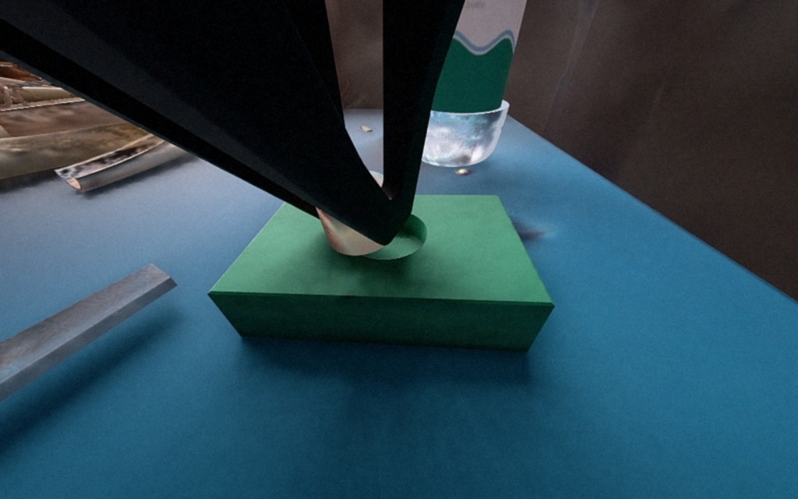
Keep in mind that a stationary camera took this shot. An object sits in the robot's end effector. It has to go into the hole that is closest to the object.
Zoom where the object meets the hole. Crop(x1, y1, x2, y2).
crop(210, 110, 470, 370)
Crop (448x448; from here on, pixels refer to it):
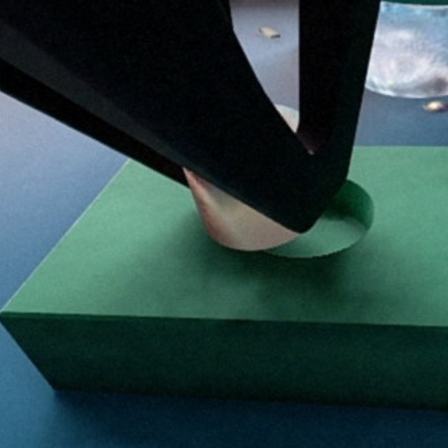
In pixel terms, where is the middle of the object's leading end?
[260, 209]
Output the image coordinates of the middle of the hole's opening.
[304, 209]
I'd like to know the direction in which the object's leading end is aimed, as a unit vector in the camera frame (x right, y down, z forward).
[0.08, 0.72, 0.69]
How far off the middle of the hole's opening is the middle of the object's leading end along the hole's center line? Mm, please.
1 mm
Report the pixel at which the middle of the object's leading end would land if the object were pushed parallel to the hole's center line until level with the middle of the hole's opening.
[261, 213]
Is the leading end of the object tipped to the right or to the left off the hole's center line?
right
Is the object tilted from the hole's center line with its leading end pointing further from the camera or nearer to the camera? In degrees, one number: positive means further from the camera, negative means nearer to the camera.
4
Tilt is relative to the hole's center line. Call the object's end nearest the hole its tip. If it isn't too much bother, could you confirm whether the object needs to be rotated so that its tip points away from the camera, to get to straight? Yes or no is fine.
No
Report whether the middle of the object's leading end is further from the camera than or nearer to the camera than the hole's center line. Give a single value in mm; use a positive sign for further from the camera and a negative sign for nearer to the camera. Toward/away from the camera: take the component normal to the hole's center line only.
0
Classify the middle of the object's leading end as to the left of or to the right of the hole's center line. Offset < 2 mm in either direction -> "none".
left
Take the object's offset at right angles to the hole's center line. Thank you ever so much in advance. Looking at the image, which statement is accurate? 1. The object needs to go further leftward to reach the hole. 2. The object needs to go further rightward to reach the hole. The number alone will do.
2
